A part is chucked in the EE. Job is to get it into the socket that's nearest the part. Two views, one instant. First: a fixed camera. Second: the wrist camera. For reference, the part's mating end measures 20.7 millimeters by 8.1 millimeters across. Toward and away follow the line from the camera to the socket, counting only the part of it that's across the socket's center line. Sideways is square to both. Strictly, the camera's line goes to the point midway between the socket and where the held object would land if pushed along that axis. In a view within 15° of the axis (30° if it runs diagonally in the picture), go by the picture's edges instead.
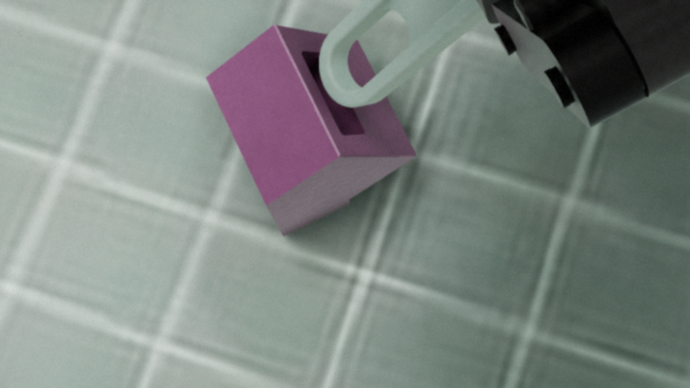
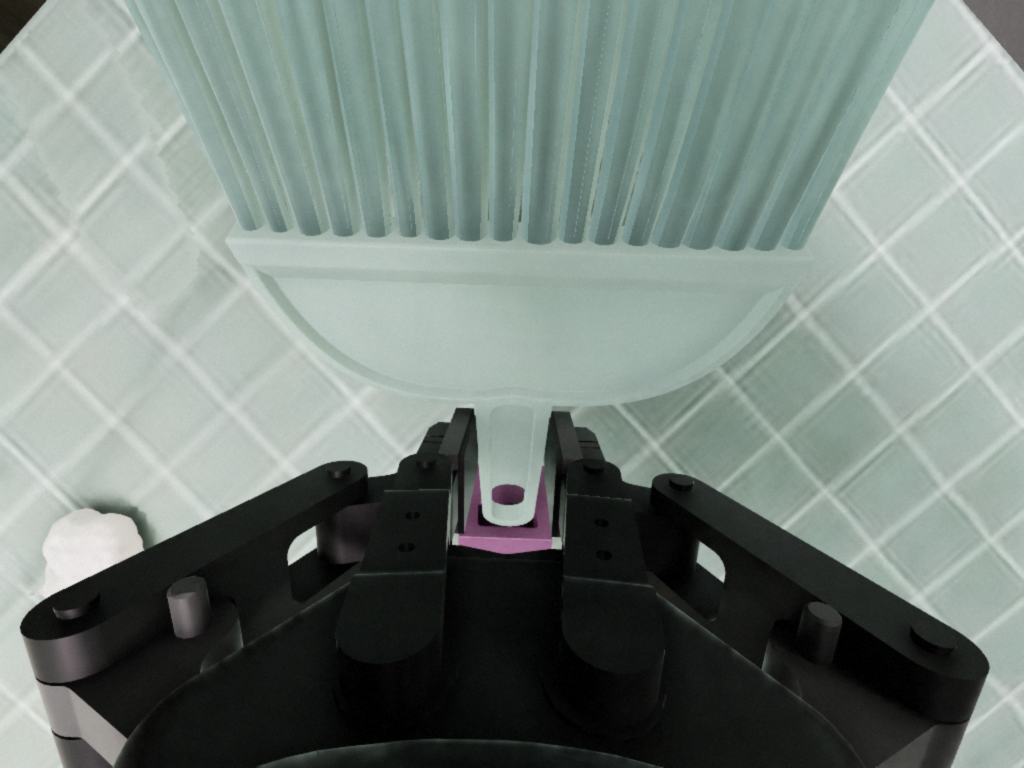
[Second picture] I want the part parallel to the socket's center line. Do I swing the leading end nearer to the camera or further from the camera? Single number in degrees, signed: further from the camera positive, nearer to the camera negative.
-12
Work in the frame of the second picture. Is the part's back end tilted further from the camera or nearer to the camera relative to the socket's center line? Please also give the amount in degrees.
nearer, 12 deg
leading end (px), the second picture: (506, 517)
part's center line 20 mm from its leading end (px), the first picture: (383, 40)
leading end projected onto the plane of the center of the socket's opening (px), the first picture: (325, 91)
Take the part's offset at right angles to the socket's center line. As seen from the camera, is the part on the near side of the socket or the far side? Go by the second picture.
near
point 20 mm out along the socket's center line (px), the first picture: (393, 50)
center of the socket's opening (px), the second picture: (507, 514)
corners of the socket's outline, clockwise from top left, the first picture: (299, 49), (325, 53), (366, 135), (341, 135)
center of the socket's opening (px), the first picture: (333, 93)
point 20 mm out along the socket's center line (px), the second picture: (509, 481)
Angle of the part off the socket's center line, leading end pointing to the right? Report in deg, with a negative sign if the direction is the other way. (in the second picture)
0
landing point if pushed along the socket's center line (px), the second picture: (506, 521)
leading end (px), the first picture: (332, 86)
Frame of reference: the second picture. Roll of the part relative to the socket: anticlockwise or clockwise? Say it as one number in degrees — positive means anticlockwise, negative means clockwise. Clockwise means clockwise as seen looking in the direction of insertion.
-1
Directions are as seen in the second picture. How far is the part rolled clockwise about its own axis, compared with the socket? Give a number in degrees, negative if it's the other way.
+1
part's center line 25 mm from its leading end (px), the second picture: (508, 487)
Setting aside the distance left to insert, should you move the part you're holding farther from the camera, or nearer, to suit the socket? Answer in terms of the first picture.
Farther
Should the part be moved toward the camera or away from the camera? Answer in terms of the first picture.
away from the camera
